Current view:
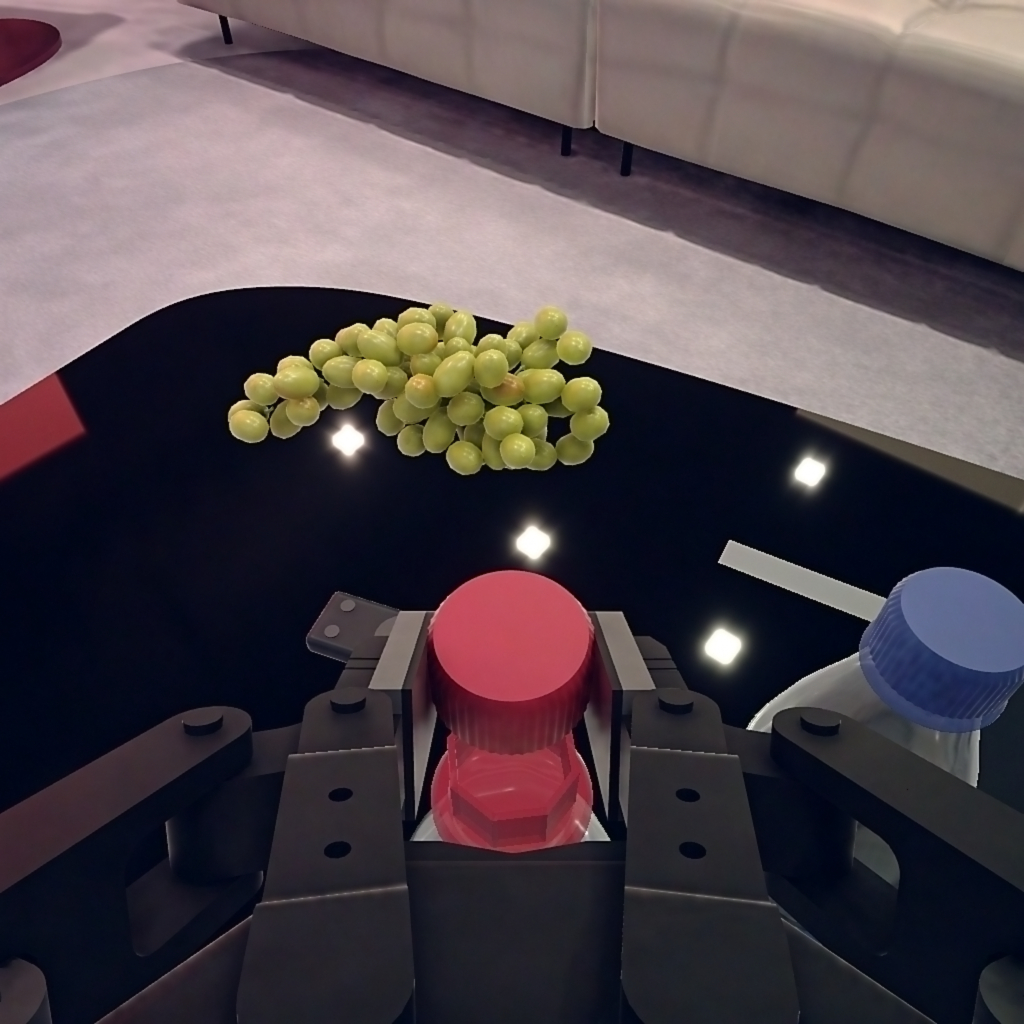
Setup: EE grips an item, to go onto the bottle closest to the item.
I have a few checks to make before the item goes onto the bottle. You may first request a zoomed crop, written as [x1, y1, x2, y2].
[330, 540, 680, 890]
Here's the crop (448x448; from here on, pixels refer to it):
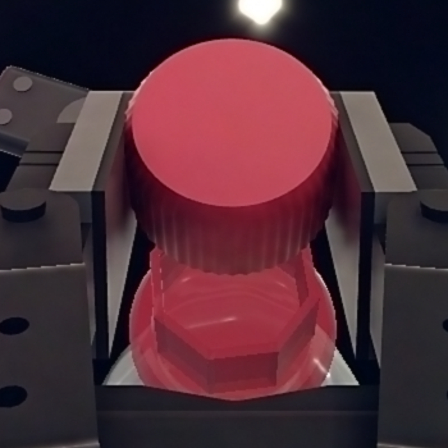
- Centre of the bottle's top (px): [233, 275]
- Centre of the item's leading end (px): [231, 178]
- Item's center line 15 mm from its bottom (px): [231, 121]
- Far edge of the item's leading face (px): [232, 93]
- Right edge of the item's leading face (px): [334, 179]
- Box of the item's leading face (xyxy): [128, 93, 334, 275]
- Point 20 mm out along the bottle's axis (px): [233, 203]
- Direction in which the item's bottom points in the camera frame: [0.00, 0.67, 0.74]
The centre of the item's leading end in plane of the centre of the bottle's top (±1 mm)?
No
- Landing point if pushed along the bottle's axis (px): [231, 197]
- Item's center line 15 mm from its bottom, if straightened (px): [231, 120]
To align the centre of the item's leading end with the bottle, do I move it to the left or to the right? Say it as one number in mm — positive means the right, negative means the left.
0.3
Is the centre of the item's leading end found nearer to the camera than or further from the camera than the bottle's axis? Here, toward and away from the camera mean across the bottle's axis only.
Further
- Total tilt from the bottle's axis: 1 deg
